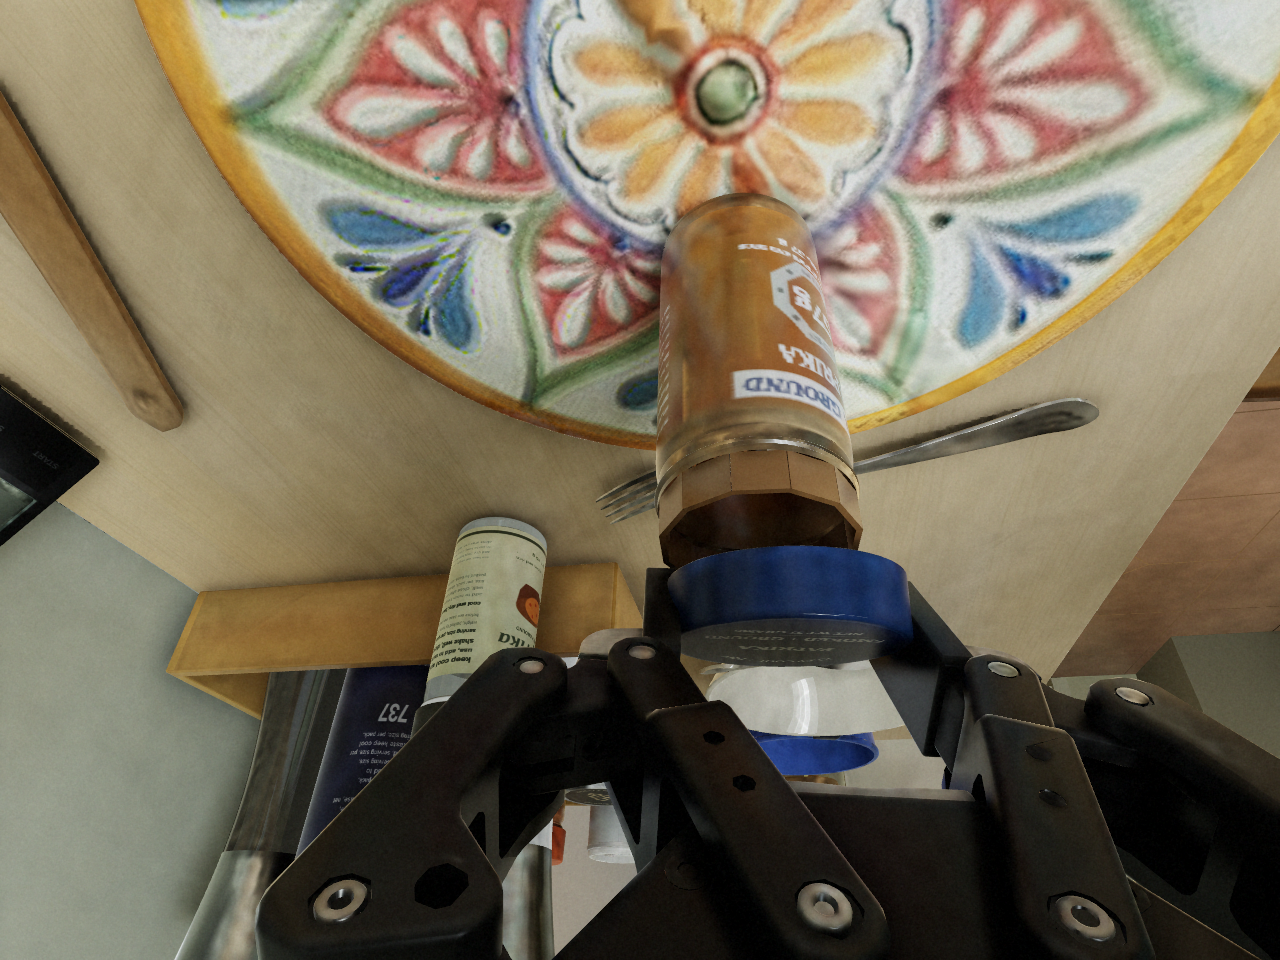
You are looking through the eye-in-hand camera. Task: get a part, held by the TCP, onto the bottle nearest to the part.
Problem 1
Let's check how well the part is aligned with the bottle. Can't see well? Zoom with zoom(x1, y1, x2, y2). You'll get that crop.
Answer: zoom(610, 330, 1020, 740)
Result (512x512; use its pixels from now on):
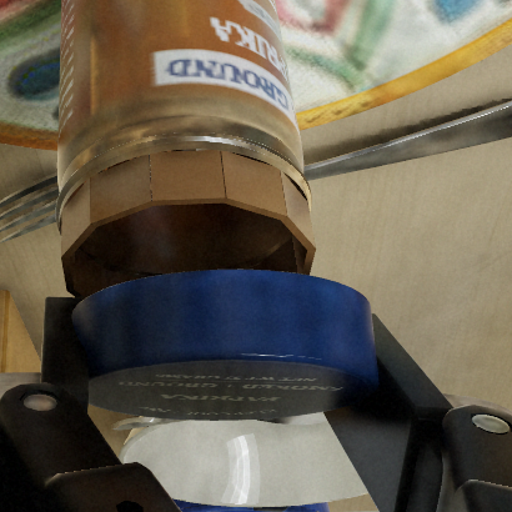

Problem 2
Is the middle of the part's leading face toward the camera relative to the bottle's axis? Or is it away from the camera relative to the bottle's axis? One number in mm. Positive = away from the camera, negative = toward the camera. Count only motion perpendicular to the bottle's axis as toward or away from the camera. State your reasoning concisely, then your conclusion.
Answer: Leading end at (216, 317), bottle at (185, 272)
Gap along the axis ≈ 7.2 mm
Pushed straight on, it lands at (213, 281)
Its miss has a component of 10.5 px away from the camera
Scale that way ≈ 2.8 px/mm
Offset = 10.5 / 2.8 = 3.8 mm
So: +3.8

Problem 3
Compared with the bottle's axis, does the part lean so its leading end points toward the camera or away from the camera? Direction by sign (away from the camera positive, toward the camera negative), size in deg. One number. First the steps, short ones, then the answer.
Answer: If it were straight, the part would be seen about 63° from end-on
It's seen about 74° from end-on
Its rear end leans 74 - 63 = 11° away from the camera, so its leading end points toward the camera
So: -11

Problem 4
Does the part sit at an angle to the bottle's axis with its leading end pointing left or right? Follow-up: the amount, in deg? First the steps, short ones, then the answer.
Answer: Leading end at (216, 317)
10 mm back along its center line: (220, 374)
If it were straight, that would be at (222, 370)
The difference has a component of 2.0 px left
At about 6.01 px/mm, that's 2.0 / 6.01 = 0.3 mm
Its rear end leans asin(0.3 / 10) = 2° that way, so its leading end points right
So: 2° right

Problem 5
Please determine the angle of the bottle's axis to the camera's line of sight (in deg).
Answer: 60

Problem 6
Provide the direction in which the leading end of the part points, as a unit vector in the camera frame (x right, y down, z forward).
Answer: [0.03, -0.91, 0.42]

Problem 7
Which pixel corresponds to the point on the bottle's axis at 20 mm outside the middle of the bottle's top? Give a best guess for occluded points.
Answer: (193, 378)
